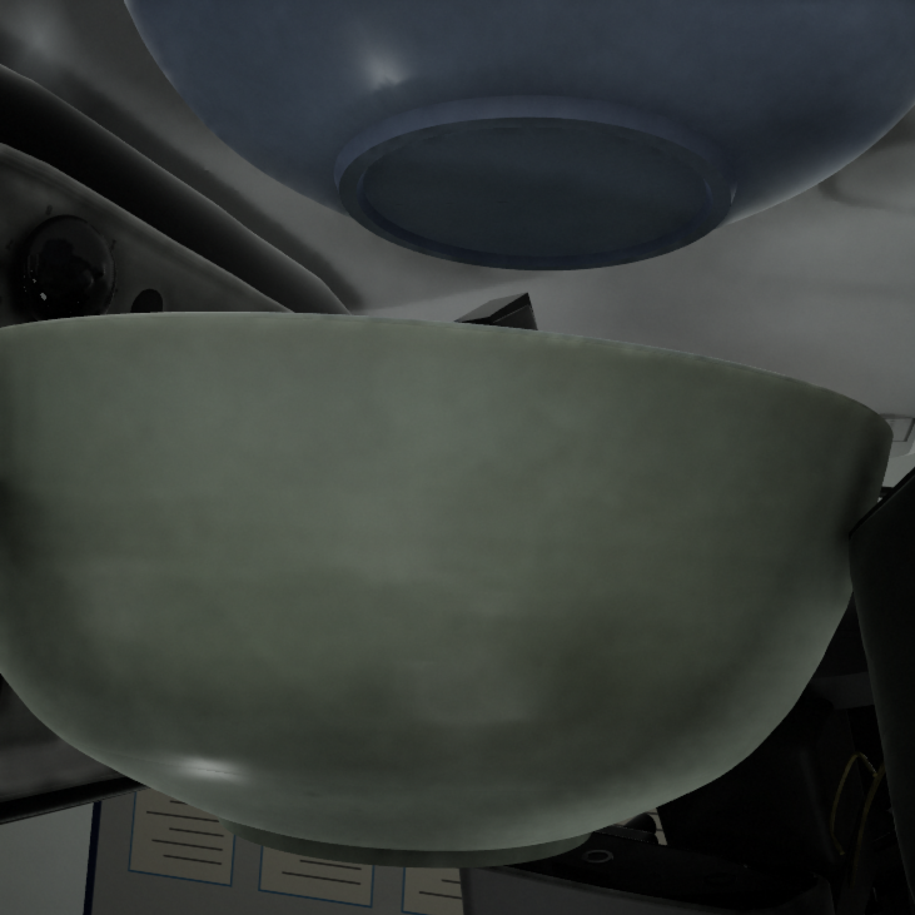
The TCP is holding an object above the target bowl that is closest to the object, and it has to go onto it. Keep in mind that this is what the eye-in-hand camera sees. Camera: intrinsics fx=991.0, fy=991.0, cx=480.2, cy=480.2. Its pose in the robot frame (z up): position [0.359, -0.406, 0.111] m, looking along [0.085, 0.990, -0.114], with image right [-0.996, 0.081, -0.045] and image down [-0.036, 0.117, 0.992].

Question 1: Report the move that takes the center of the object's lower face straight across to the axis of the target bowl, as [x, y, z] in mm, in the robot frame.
[-15.2, -14.6, 0.0]
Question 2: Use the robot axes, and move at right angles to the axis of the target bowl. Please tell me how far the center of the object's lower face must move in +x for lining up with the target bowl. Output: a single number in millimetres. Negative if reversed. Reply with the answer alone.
-15
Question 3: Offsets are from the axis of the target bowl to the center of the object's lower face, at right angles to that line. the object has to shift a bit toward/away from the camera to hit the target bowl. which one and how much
toward, 16 mm
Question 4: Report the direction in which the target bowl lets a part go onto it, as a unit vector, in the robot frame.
[0.00, 0.00, -1.00]
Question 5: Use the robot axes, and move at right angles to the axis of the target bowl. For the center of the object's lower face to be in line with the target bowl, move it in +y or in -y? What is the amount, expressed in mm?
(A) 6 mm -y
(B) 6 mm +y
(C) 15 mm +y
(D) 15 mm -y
D
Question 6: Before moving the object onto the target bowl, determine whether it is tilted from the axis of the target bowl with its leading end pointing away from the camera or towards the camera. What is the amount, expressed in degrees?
towards, 1°
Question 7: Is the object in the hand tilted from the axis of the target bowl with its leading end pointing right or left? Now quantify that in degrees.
right, 1°
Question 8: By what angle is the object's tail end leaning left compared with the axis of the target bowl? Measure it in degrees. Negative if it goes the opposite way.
1
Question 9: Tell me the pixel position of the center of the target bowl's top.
(532, 208)
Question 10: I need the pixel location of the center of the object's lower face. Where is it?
(426, 424)
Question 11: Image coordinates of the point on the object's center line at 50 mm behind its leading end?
(403, 763)
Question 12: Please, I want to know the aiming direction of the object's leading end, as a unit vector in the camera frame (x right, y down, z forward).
[0.06, -0.99, 0.10]
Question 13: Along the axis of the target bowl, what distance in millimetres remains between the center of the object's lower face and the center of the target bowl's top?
28 mm
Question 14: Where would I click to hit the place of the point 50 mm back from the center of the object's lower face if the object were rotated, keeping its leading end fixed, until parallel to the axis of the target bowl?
(409, 764)
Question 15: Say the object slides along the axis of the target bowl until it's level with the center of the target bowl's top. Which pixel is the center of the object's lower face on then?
(436, 244)
